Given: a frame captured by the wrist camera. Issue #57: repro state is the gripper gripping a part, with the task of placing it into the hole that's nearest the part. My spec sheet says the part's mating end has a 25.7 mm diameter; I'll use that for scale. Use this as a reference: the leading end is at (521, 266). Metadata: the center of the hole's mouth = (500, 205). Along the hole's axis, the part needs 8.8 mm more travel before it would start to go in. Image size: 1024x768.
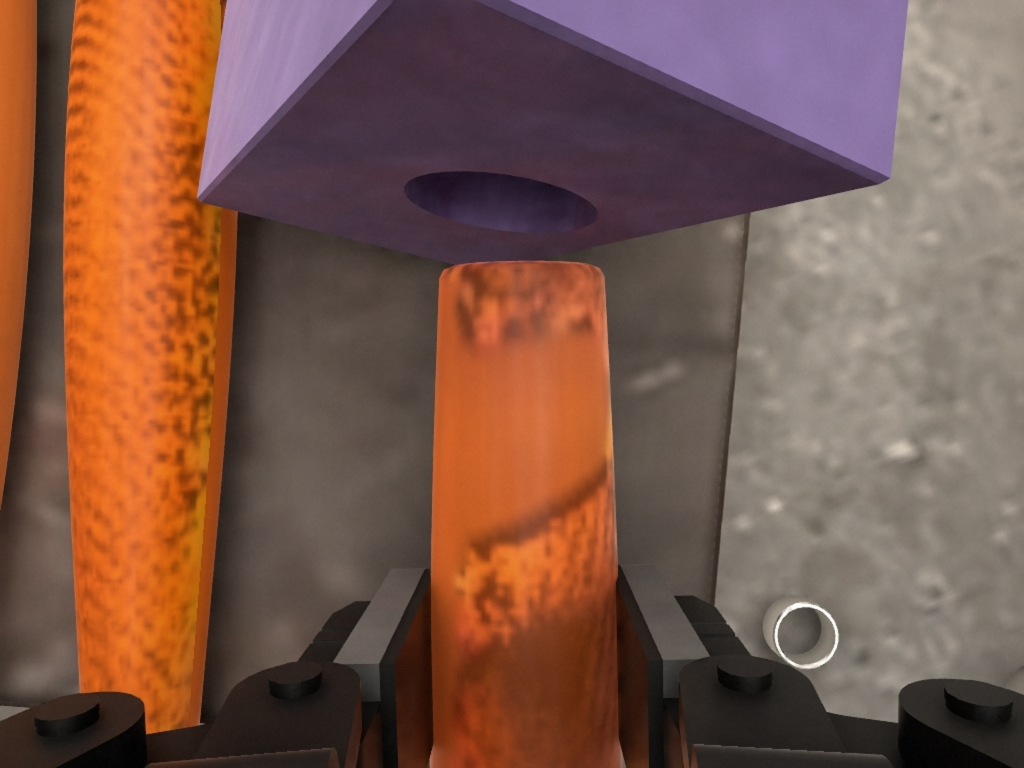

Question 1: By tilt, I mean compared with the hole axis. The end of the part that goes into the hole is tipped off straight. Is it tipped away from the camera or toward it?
toward

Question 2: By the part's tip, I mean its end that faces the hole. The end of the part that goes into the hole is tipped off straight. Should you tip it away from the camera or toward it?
away

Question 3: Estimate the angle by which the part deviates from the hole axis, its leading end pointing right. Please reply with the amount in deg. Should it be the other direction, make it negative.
-7.9

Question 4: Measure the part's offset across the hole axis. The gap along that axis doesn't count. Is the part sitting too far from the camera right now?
No
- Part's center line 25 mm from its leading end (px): (523, 446)
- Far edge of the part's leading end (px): (518, 271)
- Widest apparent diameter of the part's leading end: 164 px
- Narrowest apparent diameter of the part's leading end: 12 px
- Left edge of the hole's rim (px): (404, 192)
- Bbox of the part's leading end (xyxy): [439, 259, 604, 271]
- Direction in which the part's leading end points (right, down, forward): [-0.01, -1.00, -0.08]
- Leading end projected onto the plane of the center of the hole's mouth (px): (529, 203)
